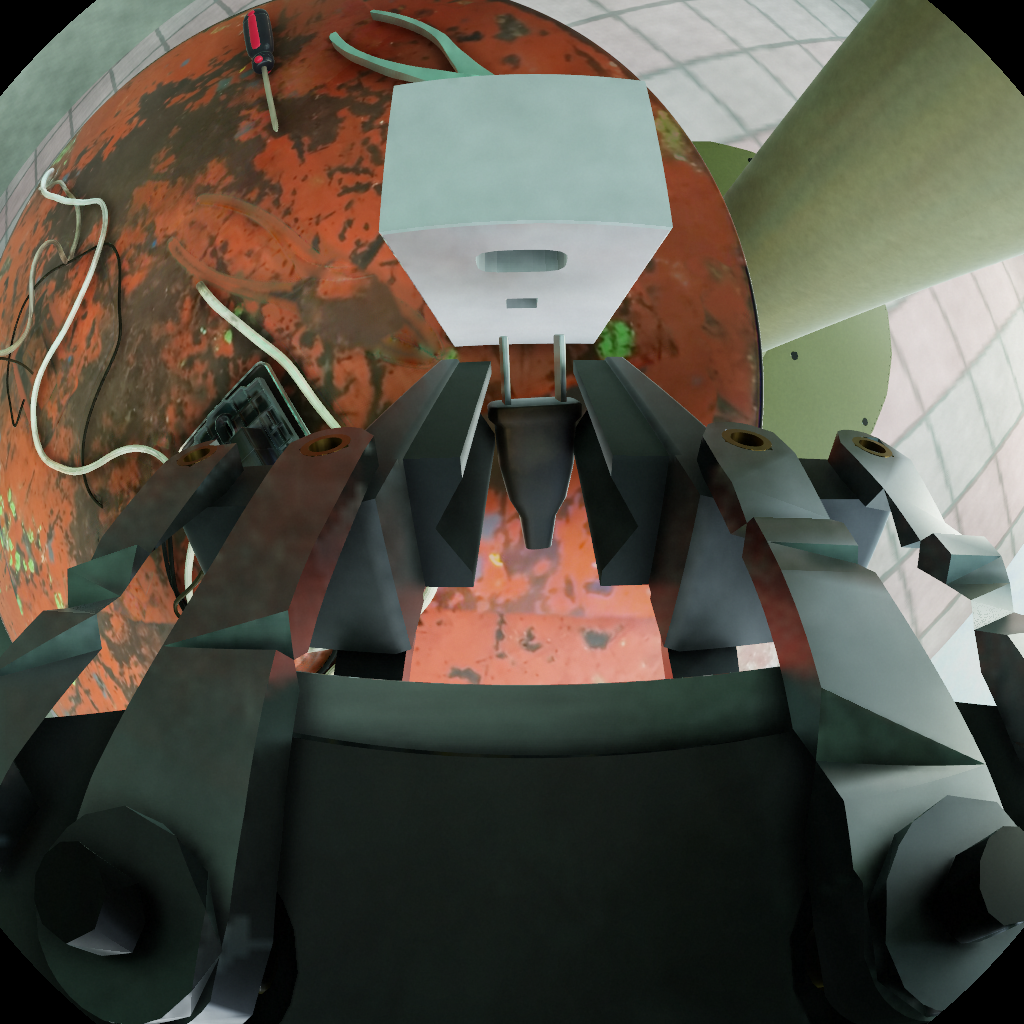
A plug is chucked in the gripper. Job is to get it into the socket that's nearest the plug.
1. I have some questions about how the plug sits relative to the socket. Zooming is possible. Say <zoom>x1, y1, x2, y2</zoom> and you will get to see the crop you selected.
<zoom>210, 110, 730, 630</zoom>
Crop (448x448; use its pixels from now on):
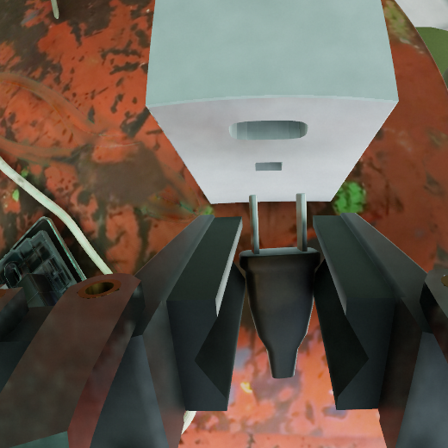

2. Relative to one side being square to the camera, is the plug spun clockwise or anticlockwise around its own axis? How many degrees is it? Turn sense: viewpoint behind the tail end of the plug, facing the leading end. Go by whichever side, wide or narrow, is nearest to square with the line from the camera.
Clockwise, 10.6 degrees
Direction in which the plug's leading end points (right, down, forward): [-0.04, -0.92, -0.38]

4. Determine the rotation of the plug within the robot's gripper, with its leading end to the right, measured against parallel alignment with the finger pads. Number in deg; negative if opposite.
-0.9
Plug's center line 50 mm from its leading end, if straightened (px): (281, 377)
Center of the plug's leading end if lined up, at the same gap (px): (270, 197)
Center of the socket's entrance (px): (268, 130)
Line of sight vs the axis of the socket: 66.0 degrees

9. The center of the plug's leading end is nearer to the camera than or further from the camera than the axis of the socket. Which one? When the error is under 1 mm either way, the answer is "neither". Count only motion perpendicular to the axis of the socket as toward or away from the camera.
Nearer

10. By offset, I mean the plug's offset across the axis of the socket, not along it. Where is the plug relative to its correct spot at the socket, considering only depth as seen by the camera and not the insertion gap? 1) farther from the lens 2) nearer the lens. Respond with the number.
2

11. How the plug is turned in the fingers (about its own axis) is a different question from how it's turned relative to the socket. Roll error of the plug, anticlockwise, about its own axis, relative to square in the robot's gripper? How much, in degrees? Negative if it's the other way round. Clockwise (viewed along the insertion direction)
-10.3
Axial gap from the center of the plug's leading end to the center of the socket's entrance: 21.0 mm

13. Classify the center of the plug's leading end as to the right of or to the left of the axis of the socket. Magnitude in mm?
Right, 1.8 mm

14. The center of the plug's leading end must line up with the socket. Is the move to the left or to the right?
Left

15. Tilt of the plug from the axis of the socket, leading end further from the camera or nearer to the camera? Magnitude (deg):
Nearer, 15.0 degrees

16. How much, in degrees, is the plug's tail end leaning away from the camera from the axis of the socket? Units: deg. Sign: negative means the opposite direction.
15.0
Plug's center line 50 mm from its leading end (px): (282, 362)
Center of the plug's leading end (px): (277, 193)
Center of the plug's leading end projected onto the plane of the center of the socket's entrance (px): (274, 124)
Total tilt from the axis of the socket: 15.0 degrees
